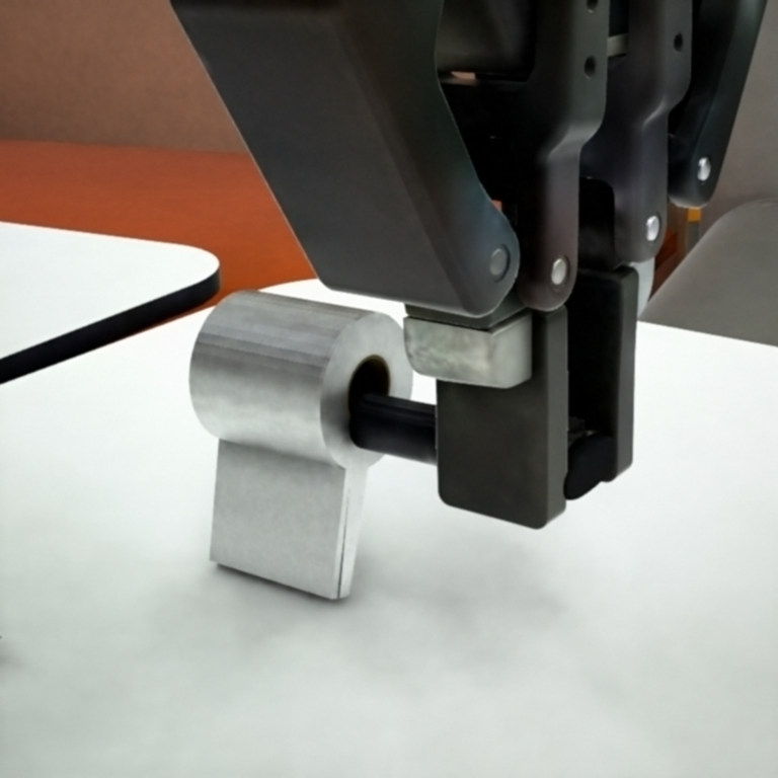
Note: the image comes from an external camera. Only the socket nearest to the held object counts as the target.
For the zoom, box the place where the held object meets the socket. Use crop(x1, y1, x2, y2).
crop(280, 290, 510, 520)
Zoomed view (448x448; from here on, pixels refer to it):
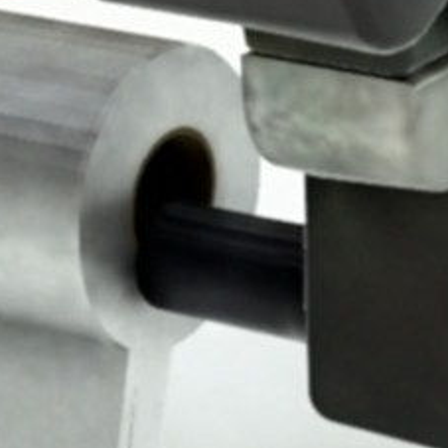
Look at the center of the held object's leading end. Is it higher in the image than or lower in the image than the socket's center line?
Lower
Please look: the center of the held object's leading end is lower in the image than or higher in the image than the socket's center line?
Lower
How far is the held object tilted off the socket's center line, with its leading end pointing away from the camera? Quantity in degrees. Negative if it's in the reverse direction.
+1
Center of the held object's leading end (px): (166, 253)
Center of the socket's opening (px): (173, 200)
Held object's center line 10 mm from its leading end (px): (252, 272)
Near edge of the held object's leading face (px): (134, 247)
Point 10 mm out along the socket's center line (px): (260, 218)
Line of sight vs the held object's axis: 55 degrees
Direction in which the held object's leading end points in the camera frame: [-0.81, -0.16, 0.56]
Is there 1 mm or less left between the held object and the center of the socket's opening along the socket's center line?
Yes
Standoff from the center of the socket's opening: 0.2 mm
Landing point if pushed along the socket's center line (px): (164, 253)
